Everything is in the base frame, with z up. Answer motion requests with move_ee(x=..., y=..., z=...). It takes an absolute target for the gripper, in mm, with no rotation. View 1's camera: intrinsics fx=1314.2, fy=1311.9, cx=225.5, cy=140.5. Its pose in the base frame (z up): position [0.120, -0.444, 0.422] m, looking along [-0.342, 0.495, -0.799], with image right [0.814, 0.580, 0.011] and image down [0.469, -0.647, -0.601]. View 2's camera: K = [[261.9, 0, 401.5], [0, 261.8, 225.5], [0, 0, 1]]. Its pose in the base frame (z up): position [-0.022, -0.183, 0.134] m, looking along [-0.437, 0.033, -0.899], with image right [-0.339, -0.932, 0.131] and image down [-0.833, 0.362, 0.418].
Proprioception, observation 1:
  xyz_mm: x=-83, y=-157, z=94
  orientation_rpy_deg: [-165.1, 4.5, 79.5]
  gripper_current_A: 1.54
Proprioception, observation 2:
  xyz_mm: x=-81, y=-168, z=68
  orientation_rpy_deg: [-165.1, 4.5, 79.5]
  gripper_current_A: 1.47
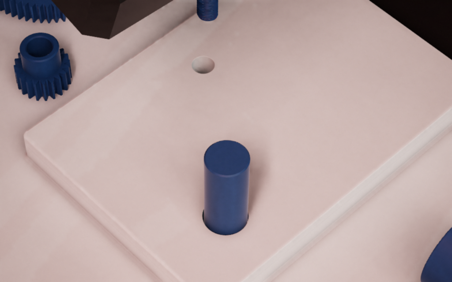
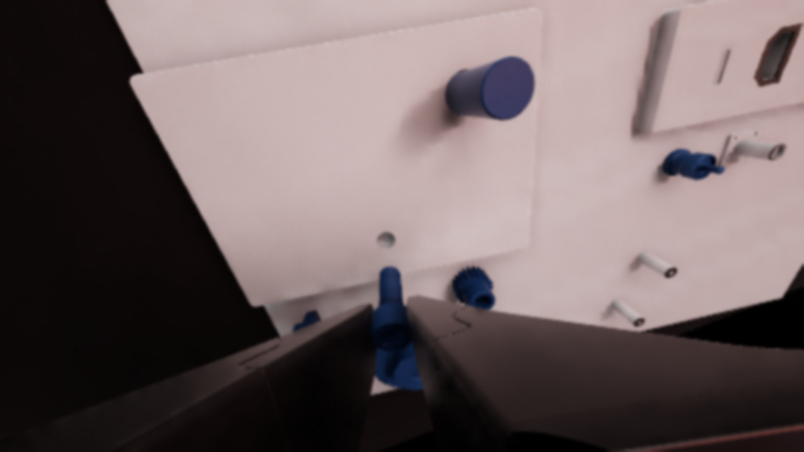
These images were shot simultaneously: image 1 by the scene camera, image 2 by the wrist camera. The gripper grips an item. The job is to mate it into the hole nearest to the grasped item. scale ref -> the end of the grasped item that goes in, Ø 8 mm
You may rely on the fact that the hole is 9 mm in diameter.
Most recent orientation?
[-165.1, 4.5, 79.5]

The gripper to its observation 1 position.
move_ee(x=-83, y=-157, z=94)
